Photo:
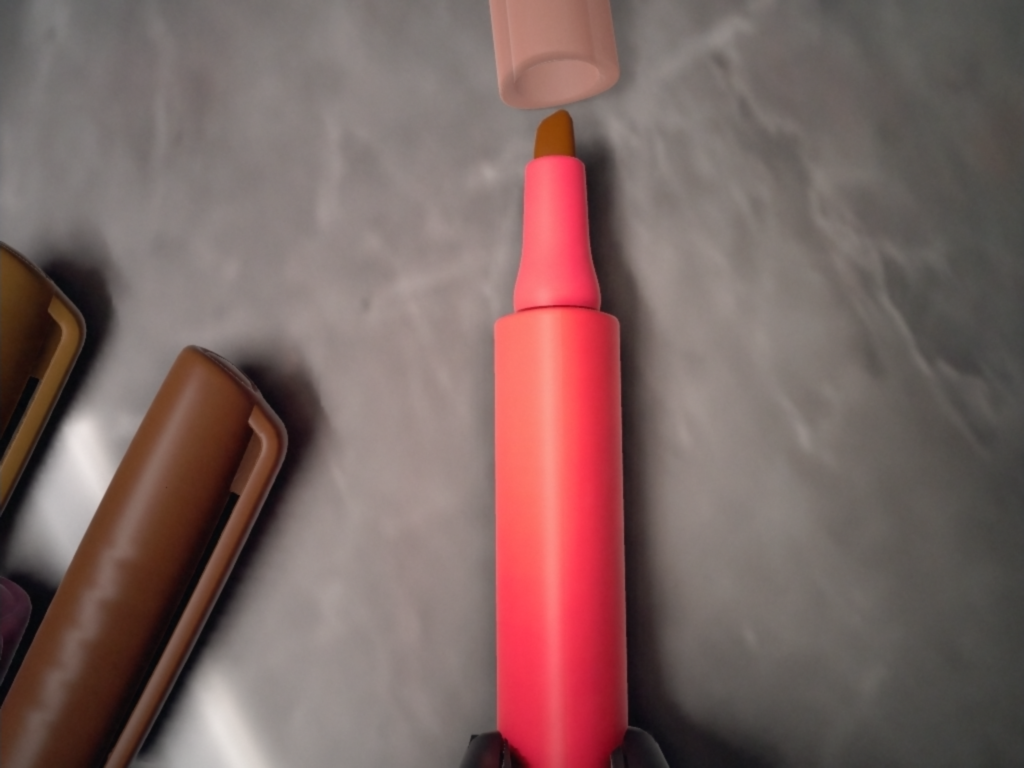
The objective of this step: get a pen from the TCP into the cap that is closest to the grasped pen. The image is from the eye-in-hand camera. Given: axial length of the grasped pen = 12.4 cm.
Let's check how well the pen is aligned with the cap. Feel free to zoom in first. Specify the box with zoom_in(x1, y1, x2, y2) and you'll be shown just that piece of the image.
zoom_in(370, 0, 720, 350)
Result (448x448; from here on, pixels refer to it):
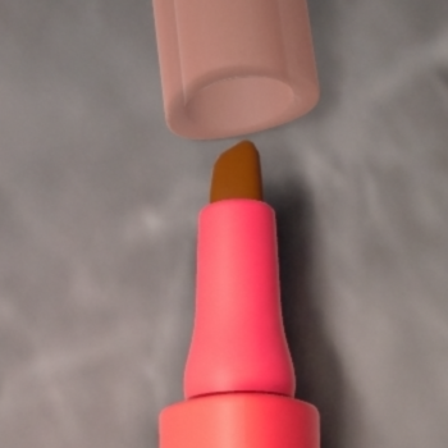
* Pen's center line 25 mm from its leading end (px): [244, 393]
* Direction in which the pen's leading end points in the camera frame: [-0.01, -1.00, 0.09]
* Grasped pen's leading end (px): [240, 139]
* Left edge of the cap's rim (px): [185, 114]
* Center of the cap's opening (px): [238, 105]

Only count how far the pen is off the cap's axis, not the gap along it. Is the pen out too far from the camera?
No
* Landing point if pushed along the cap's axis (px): [234, 97]

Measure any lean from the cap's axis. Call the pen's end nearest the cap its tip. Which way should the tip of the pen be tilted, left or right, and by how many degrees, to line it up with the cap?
Left, 6 degrees

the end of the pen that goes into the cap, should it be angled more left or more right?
left
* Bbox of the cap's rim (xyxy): [186, 78, 292, 130]
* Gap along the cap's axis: 4.3 mm
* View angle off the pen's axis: 66 deg
